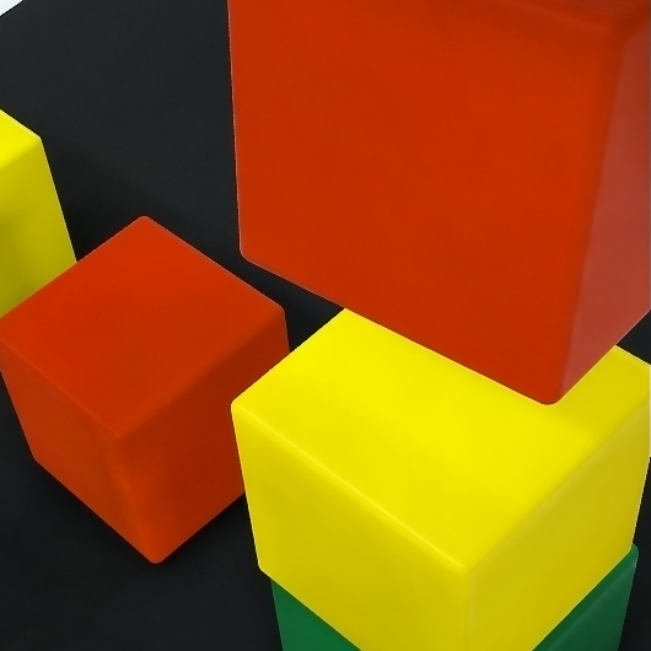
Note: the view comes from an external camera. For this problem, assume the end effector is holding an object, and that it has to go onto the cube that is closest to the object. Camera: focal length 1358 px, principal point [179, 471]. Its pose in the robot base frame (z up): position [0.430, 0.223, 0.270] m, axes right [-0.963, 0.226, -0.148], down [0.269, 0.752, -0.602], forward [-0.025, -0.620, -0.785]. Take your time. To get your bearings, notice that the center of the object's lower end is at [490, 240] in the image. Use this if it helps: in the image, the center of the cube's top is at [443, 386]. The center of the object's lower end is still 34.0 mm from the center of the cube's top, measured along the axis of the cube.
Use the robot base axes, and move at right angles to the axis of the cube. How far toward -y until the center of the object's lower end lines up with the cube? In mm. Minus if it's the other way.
5
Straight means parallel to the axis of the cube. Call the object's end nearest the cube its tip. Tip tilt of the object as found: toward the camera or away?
As found, the tip is tilted 7° toward the camera.
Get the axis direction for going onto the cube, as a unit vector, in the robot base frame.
[0.00, 0.00, -1.00]
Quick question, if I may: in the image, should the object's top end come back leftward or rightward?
It should come back 4° leftward.
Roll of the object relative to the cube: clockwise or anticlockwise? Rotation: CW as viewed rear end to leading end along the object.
anticlockwise
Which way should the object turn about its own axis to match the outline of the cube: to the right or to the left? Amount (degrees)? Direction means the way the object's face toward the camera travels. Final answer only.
left, 6°
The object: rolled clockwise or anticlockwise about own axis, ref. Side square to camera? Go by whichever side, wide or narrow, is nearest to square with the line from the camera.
clockwise
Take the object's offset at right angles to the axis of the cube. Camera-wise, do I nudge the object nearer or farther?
farther
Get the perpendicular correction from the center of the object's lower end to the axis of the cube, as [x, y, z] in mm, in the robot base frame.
[4.8, -4.7, 0.0]
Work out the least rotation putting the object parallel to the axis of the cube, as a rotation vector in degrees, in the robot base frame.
[-5, 6, 0]
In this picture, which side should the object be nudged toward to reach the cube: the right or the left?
It should be nudged toward the left.
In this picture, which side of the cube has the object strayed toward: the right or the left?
It has strayed toward the right.
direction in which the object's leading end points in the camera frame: [0.07, 0.70, 0.72]
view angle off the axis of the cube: 41°
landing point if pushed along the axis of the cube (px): [483, 400]
